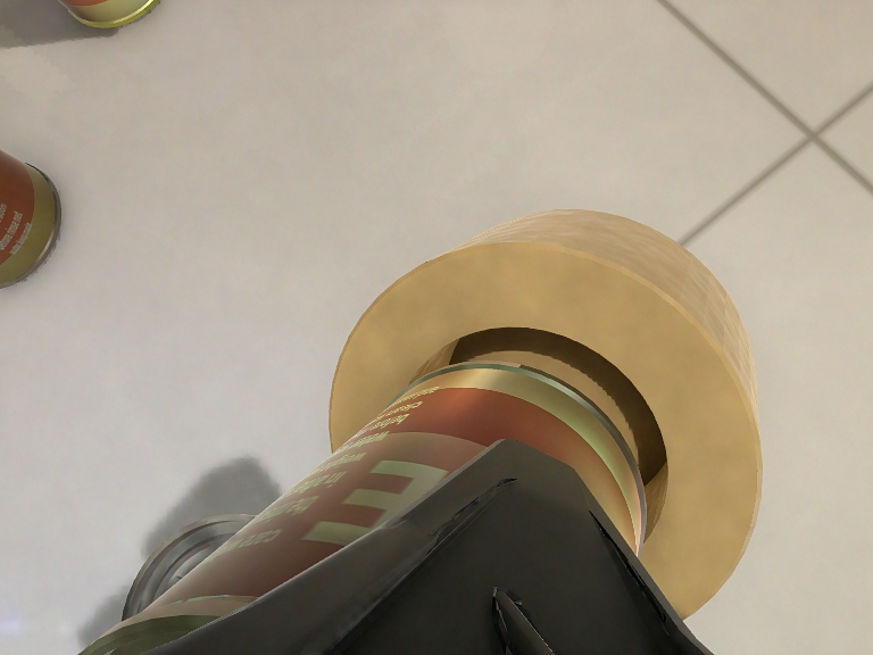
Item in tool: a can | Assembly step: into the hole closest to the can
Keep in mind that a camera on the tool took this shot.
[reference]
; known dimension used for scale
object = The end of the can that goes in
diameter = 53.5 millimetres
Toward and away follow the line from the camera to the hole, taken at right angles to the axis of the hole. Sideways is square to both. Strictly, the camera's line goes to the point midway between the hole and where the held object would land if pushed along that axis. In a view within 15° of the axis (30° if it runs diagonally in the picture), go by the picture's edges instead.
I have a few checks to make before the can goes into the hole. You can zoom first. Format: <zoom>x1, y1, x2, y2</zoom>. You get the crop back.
<zoom>290, 185, 760, 655</zoom>
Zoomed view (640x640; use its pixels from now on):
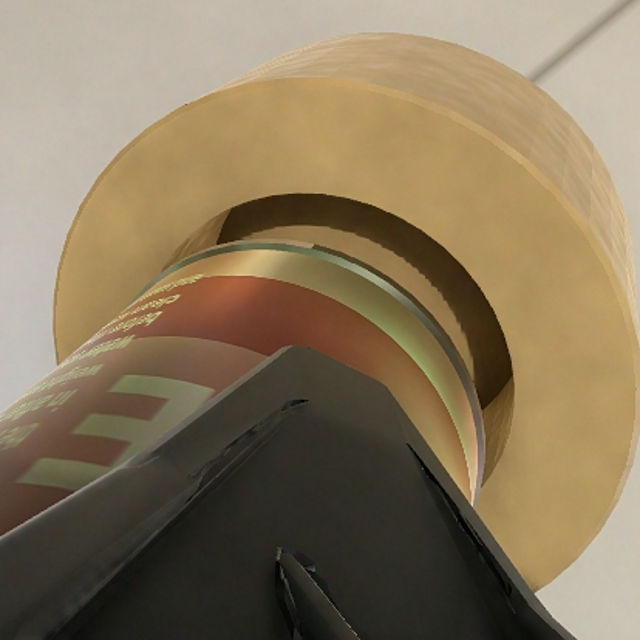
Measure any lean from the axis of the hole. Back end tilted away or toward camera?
toward
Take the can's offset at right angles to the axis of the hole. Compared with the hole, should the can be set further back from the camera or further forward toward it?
Further forward
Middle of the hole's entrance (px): (316, 375)
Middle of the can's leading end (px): (282, 427)
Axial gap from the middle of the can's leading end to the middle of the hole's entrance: 1.25 cm
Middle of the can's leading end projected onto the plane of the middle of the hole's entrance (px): (306, 387)
